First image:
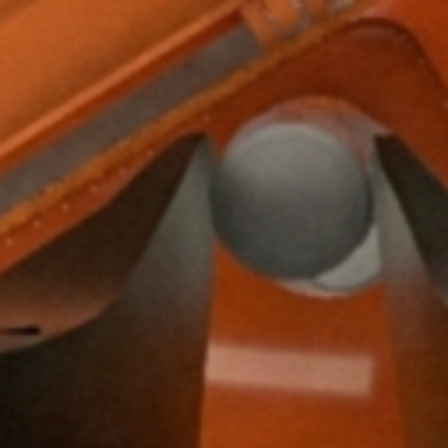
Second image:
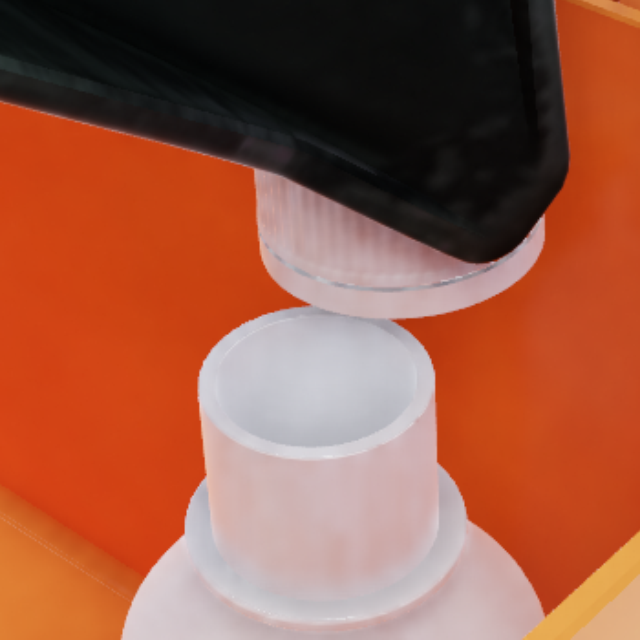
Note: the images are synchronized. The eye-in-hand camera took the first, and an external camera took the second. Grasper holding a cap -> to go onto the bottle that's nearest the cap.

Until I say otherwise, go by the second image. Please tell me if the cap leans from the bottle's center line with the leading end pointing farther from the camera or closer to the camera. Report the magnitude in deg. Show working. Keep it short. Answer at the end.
If it were straight, the cap would be seen about 53° from end-on
It's seen about 56° from end-on
Its tail end leans 56 - 53 = 3° farther from the camera, so its leading end points closer to the camera
Answer: closer, 3 deg

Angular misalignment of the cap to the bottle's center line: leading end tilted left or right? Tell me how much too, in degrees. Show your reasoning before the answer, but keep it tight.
Leading end at (401, 237)
10 mm back along its center line: (394, 152)
If it were straight, that would be at (398, 155)
The difference has a component of 3.1 px left
At about 10.36 px/mm, that's 3.1 / 10.36 = 0.3 mm
Its tail end leans asin(0.3 / 10) = 2° that way, so its leading end points right
Answer: right, 2 deg

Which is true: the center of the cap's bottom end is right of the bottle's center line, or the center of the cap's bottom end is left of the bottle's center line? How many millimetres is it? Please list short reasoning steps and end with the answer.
Leading end at (401, 237), bottle at (315, 378)
Gap along the axis ≈ 6.8 mm
Pushed straight on, it lands at (403, 291)
Its miss has a component of 92.3 px right
Scale that way ≈ 10.17 px/mm
Offset = 92.3 / 10.17 = 9.1 mm
Answer: right, 9.1 mm

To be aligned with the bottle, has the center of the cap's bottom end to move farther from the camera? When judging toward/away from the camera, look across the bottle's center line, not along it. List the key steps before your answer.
The second image: leading end at (401, 237), bottle at (315, 378)
The first image: leading end at (293, 183), bottle at (342, 239)
Let g be the gap along the axis, d the offset away from the second image's camera, and s the offset to the right in the second image
s ≈ 9.1 mm
In the second image it looks 13.4 mm out along the axis: 0.76 g + 0.64 d - 0.02 s = 13.4
In the first image it looks -13.1 mm out along the axis: 0.24 g - 0.6 d - 0.77 s = -13.1
Solving: g = 7.0 mm, d = 12.9 mm
Answer: no
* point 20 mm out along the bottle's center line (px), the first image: (352, 264)
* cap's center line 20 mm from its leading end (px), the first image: (289, 204)
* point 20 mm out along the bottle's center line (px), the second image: (304, 211)
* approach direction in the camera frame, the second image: [0.09, 0.83, 0.55]
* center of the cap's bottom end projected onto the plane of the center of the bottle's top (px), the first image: (292, 177)

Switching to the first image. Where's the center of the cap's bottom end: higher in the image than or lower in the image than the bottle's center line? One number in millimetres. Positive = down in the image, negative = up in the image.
-12.3
